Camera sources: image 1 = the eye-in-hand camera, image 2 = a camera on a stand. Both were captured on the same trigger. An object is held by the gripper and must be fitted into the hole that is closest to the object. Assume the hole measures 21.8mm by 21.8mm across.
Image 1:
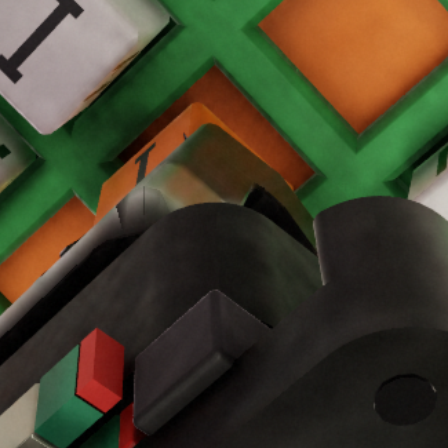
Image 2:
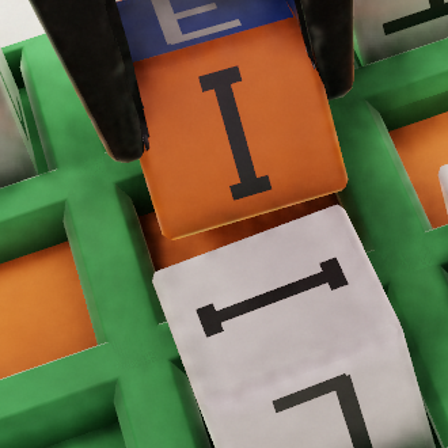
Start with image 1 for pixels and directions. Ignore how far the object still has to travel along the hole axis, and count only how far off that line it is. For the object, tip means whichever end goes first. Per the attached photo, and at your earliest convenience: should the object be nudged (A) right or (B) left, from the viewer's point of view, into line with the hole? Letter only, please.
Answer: A
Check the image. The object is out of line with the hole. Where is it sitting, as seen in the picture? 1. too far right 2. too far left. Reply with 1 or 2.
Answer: 2
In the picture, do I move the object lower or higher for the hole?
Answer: Move it higher in the picture.
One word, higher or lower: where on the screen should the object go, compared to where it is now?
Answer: higher
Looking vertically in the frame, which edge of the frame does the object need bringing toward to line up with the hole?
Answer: The top edge
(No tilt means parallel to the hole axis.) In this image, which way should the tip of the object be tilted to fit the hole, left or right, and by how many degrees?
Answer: Right, 8 degrees
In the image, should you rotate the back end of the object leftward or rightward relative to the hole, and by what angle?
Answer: Leftward, 8°
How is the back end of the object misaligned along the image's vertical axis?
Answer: Tilted down
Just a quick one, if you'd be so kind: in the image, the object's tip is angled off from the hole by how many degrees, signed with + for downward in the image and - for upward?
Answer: -13°
